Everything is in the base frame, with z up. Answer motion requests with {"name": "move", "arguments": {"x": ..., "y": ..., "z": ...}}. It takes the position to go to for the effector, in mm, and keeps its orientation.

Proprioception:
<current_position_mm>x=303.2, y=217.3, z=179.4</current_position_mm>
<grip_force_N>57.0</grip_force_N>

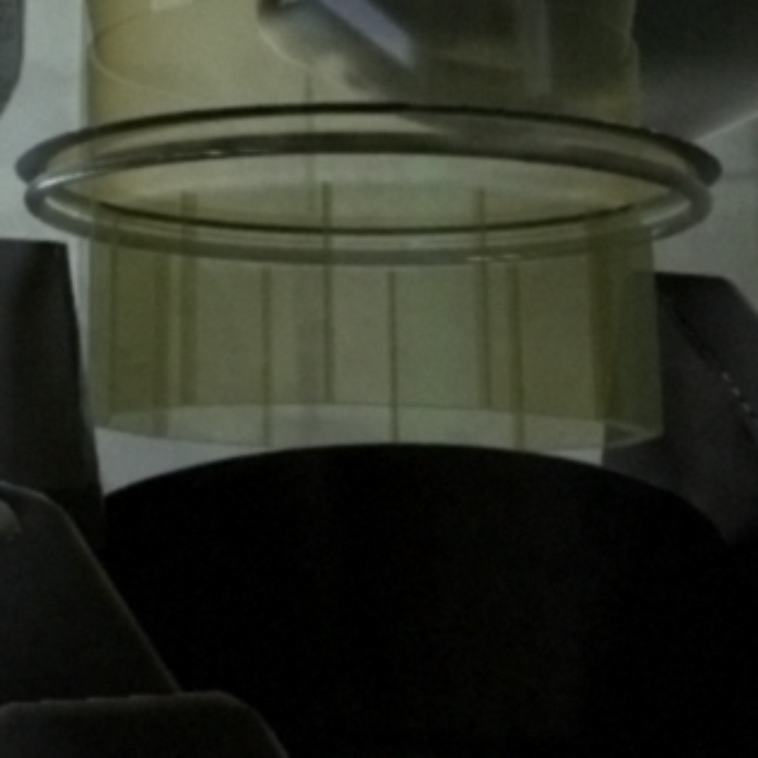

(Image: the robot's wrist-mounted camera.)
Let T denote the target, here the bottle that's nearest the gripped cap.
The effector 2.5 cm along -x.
{"name": "move", "arguments": {"x": 278.2, "y": 217.3, "z": 179.4}}
